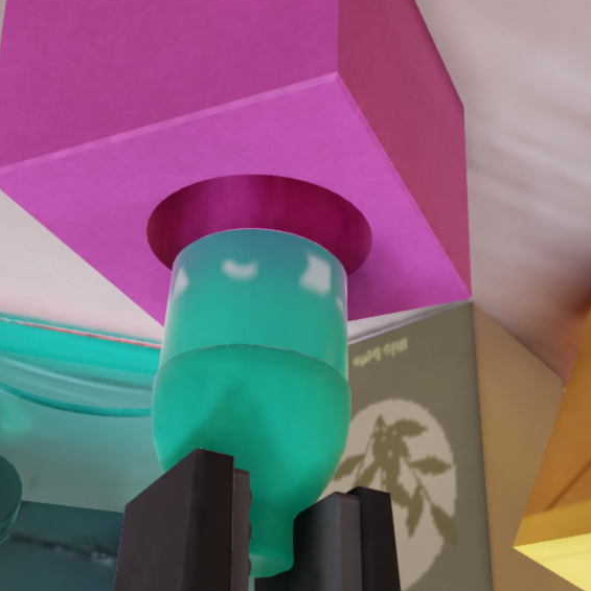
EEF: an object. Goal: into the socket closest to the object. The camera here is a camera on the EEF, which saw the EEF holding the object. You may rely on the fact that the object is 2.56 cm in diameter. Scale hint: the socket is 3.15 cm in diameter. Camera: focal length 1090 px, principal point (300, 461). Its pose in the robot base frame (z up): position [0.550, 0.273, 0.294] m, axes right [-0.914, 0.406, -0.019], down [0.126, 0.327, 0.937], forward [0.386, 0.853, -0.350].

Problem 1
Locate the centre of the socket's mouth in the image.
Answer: (259, 241)
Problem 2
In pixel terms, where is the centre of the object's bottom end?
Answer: (260, 272)
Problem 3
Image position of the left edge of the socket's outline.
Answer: (146, 236)
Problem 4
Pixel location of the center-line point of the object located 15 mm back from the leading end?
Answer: (253, 373)
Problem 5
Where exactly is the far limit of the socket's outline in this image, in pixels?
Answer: (257, 296)
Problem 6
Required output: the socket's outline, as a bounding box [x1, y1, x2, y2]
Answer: [146, 174, 372, 296]
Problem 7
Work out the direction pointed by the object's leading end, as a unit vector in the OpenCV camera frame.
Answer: [0.04, -0.94, 0.35]
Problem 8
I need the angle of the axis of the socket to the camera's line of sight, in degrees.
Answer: 58
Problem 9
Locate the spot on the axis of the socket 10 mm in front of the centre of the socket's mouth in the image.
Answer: (257, 304)
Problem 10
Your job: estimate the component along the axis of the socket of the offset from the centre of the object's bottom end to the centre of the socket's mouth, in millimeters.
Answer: 6.6
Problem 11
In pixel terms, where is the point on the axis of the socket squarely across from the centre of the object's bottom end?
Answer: (258, 282)
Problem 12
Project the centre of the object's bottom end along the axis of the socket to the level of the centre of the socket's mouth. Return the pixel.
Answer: (261, 230)
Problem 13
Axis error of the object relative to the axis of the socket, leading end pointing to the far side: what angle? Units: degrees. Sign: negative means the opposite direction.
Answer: 0
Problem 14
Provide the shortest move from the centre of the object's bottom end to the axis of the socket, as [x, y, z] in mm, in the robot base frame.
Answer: [1.5, 2.4, 0.0]
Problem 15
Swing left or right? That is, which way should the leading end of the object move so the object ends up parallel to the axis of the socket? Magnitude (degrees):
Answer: 1° left
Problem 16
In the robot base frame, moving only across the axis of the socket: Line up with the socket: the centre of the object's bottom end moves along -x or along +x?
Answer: +x
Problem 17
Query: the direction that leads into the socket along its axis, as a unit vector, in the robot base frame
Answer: [0.00, 0.00, -1.00]
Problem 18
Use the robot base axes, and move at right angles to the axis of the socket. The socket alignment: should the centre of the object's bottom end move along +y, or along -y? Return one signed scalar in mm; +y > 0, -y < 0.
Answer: 2.4
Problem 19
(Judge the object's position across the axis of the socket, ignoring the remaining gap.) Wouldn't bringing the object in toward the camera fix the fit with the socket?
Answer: No
